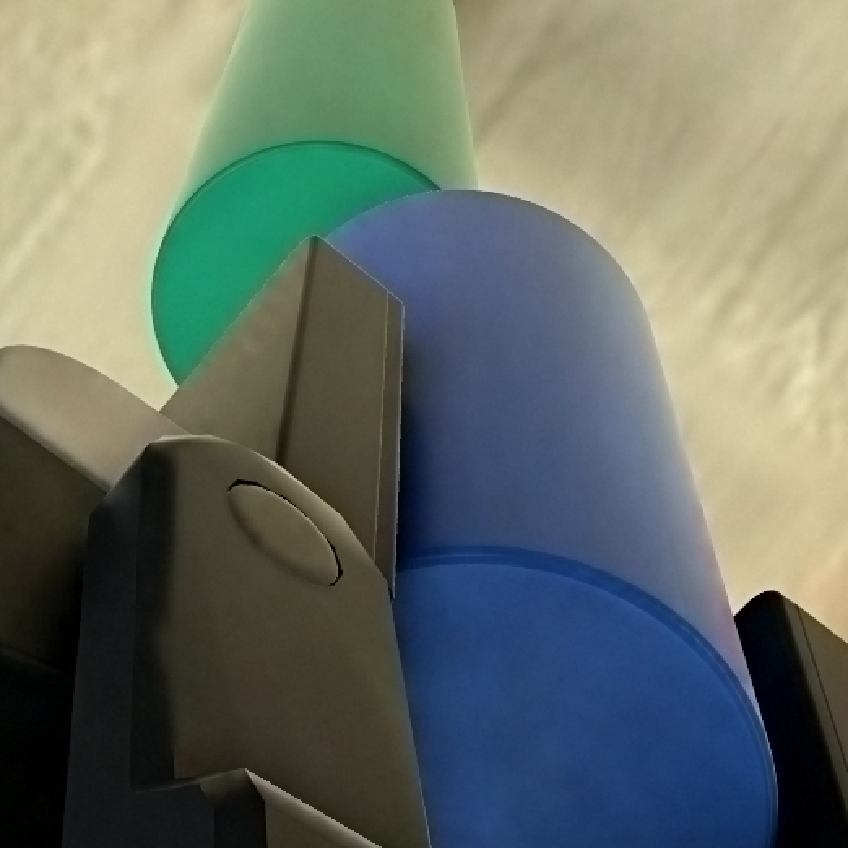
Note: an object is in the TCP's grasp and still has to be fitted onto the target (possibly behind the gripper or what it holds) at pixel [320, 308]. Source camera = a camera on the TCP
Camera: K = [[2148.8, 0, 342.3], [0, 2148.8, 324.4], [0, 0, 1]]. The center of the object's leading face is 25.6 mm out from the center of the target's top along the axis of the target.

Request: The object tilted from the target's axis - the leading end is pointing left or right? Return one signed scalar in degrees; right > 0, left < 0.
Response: 1
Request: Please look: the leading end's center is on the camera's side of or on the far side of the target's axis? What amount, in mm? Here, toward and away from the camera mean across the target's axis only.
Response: 3.9 mm to the camera's side
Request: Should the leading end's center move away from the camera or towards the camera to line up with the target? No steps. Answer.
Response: away
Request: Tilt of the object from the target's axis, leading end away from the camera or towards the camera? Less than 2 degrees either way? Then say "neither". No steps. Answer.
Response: neither
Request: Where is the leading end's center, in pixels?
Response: (457,377)
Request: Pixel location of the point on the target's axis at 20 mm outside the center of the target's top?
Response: (310,394)
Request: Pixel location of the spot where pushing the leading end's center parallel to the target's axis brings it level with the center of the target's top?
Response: (450,268)
